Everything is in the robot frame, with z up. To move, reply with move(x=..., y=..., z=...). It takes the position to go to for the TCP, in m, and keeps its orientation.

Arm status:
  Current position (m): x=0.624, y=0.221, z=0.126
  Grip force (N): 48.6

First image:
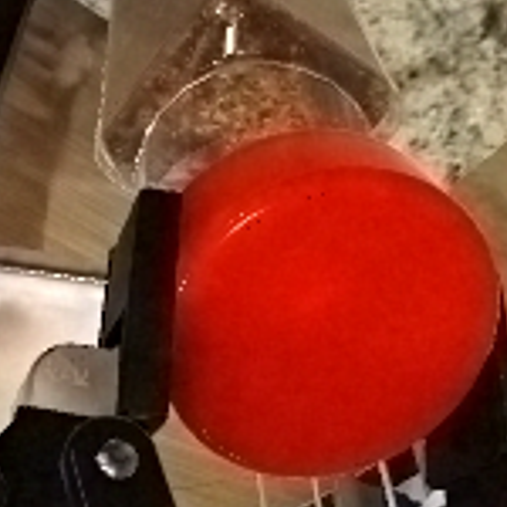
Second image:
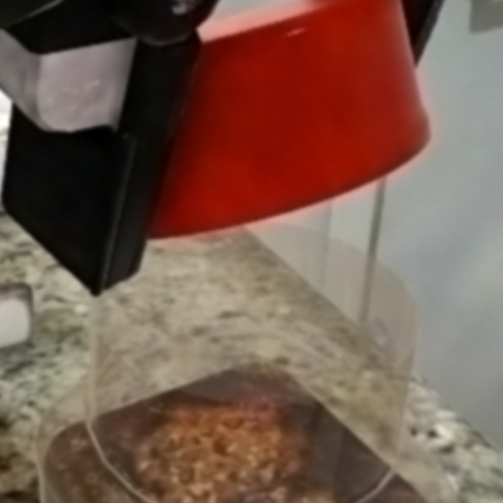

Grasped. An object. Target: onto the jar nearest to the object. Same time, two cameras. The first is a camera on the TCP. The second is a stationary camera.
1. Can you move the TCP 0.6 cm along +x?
move(x=0.630, y=0.221, z=0.126)
